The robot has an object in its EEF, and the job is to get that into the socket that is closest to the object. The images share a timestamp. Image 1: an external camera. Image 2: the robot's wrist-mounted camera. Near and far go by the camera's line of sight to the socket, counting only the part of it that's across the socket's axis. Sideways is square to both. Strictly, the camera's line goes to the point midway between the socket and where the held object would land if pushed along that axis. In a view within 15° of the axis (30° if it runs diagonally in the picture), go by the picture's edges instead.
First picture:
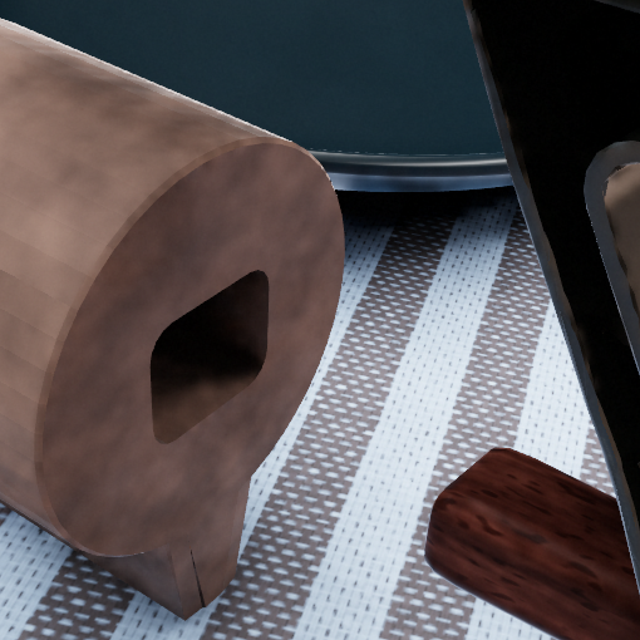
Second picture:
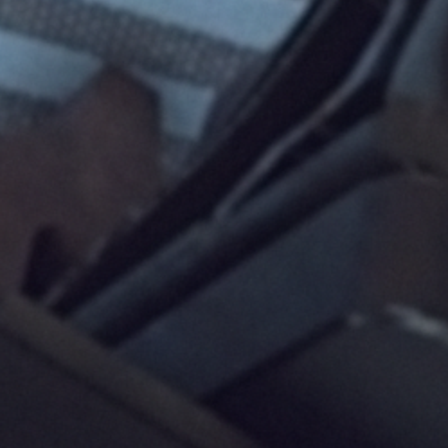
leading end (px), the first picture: [456, 500]
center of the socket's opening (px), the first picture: [212, 356]
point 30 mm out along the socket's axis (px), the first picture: [430, 471]
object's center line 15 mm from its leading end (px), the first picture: [580, 564]
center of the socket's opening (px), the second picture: [90, 297]
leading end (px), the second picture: [242, 154]
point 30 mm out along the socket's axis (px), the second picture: [228, 189]
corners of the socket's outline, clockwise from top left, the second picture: [38, 214], [161, 279], [143, 381], [12, 316]
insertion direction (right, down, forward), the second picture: [-0.63, 0.48, 0.60]
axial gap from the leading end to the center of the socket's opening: 33.3 mm
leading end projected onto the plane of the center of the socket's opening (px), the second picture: [89, 277]
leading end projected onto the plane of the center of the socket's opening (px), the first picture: [217, 373]
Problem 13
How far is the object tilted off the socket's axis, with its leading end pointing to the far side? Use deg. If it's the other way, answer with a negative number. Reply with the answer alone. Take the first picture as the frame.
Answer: 1.4
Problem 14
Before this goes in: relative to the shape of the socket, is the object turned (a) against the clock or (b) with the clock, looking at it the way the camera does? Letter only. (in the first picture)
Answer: b
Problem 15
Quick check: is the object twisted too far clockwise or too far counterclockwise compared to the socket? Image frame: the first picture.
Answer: clockwise
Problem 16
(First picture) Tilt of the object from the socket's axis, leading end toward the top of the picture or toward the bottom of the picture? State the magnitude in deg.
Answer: down, 0.6 degrees
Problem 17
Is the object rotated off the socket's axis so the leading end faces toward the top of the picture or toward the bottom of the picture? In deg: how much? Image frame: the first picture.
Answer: down, 0.6 degrees
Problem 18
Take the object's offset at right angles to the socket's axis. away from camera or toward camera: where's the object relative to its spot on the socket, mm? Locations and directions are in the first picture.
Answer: away from camera, 2.6 mm
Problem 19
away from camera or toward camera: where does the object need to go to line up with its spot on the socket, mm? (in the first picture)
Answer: toward camera, 2.6 mm
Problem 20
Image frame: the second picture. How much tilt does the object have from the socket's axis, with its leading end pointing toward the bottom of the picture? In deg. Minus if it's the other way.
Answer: -1.2
